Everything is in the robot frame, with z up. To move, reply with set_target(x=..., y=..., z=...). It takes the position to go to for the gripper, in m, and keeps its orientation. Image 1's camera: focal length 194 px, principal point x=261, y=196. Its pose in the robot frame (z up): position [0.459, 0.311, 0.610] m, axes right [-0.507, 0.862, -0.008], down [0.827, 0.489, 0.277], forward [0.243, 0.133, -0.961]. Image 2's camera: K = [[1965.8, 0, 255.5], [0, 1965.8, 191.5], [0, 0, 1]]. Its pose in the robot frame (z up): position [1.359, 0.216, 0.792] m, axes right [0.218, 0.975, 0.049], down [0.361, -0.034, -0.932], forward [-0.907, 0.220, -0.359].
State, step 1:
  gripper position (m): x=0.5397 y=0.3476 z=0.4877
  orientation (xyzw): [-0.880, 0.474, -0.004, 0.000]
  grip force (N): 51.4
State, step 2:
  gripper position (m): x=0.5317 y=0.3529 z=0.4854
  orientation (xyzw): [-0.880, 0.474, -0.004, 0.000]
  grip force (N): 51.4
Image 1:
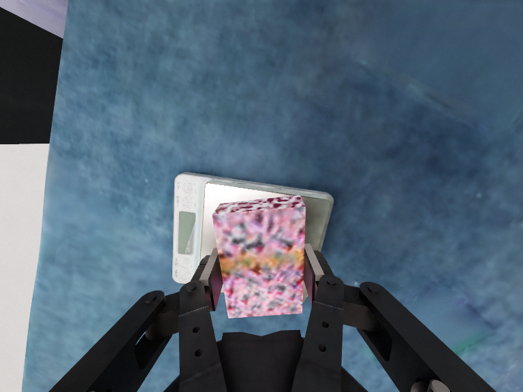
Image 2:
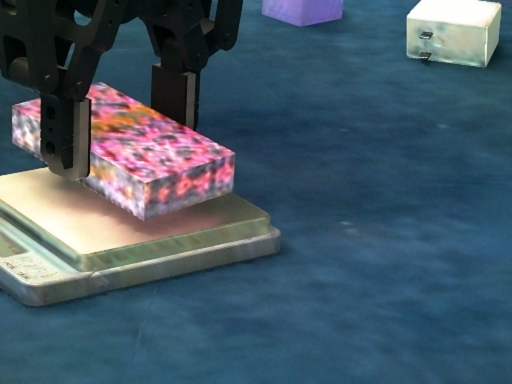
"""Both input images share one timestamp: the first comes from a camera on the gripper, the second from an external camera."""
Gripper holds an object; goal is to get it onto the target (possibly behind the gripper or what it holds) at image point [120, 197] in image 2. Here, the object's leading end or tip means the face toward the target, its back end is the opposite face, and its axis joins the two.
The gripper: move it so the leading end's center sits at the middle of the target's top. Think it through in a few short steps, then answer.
Now at x=0.5317 y=0.3529 z=0.4854
Move by x=0.0047 y=0.0001 z=-0.0131
x: 0.5317 + 0.0047 = 0.5364
y: 0.3529 + 0.0001 = 0.3530
z: 0.4854 - 0.0131 = 0.4723
Answer: set_target(x=0.5364, y=0.3530, z=0.4723)

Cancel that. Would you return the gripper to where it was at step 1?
set_target(x=0.5397, y=0.3476, z=0.4877)

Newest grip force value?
51.4 N

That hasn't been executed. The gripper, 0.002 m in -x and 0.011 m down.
set_target(x=0.5297, y=0.3529, z=0.4744)
